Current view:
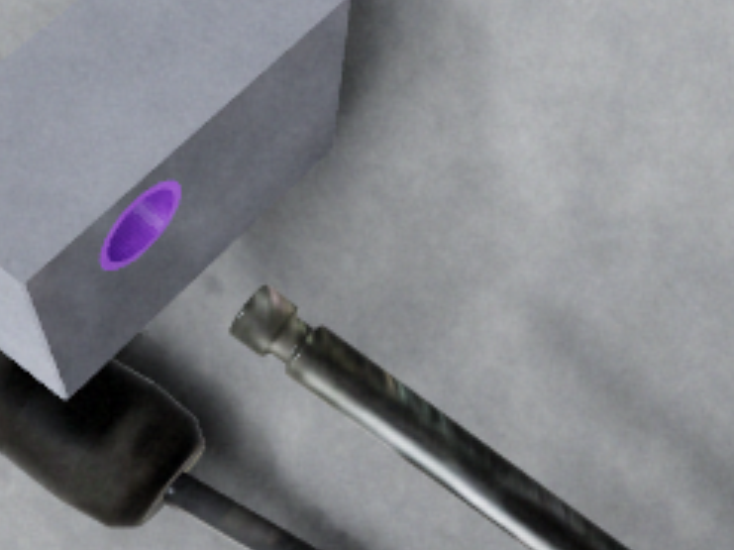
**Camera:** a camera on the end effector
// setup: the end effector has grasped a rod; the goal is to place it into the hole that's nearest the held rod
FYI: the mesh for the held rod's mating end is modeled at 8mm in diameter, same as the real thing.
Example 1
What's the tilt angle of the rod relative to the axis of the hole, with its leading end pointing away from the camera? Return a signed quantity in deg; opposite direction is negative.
-7
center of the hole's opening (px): [141, 225]
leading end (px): [247, 307]
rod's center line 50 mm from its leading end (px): [564, 538]
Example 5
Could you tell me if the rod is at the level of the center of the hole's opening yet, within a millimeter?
no
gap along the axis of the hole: 16.5 mm
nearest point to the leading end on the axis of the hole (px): [245, 310]
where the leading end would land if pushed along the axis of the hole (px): [142, 223]
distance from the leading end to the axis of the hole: 0.5 mm
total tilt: 8°
